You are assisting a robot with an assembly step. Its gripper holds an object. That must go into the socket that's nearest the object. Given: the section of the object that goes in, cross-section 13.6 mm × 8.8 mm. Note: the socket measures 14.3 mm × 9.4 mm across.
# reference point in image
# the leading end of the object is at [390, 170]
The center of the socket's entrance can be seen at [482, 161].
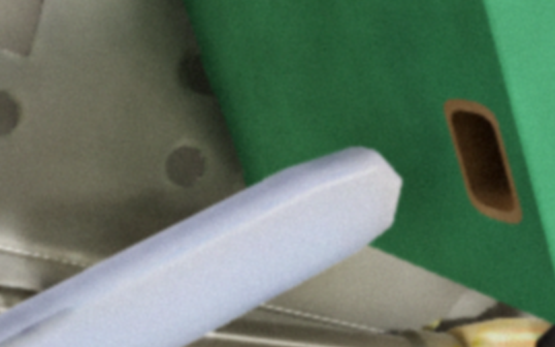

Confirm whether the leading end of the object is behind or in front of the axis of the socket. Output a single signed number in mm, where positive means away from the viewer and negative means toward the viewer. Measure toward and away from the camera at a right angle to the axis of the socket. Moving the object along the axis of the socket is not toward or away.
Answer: 8.3
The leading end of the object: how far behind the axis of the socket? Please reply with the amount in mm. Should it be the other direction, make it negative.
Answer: 8.3
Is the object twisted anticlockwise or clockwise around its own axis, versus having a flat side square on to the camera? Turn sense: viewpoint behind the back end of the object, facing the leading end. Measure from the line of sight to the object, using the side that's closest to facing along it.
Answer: Clockwise
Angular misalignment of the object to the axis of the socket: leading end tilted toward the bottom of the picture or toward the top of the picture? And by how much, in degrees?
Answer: 1° up
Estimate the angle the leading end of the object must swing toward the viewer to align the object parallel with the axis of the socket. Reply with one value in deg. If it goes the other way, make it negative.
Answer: 0
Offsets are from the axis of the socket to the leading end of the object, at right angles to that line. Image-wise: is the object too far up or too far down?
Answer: Too far up
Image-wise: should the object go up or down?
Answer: Down
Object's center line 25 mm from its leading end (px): [234, 253]
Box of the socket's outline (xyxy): [451, 110, 514, 211]
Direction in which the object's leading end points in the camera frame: [0.85, -0.44, 0.28]
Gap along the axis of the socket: 8.4 mm
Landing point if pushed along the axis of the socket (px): [439, 145]
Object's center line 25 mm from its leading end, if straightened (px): [233, 251]
